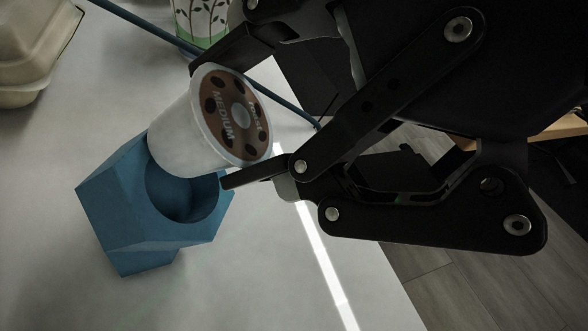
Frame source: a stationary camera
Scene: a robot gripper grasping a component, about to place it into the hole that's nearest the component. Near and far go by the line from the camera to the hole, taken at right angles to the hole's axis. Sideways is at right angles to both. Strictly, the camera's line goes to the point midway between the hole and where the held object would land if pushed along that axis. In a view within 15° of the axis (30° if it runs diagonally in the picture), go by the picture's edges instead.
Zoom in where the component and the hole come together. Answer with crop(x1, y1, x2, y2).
crop(50, 30, 310, 290)
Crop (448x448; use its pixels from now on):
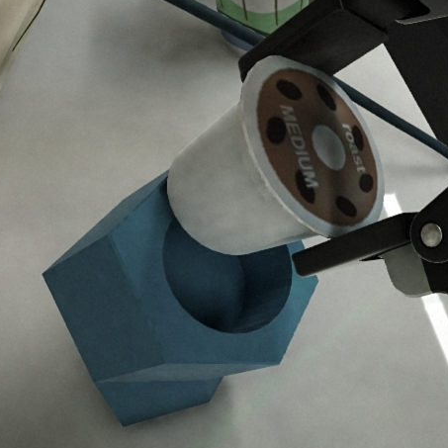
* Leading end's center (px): (224, 199)
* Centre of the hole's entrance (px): (236, 262)
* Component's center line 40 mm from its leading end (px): (315, 153)
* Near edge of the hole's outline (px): (174, 296)
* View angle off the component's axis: 41 degrees
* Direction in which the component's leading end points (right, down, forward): [-0.83, 0.28, 0.47]
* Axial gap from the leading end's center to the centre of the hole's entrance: 3 mm
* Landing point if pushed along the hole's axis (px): (219, 202)
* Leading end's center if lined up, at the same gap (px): (241, 260)
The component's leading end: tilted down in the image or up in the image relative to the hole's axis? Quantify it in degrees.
Up, 1 degree
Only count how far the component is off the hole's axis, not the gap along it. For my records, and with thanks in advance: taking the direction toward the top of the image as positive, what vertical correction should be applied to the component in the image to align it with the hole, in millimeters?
-19 mm
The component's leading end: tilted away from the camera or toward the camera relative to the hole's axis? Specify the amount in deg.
Toward, 1 degree
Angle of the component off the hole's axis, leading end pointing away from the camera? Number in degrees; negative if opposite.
-1
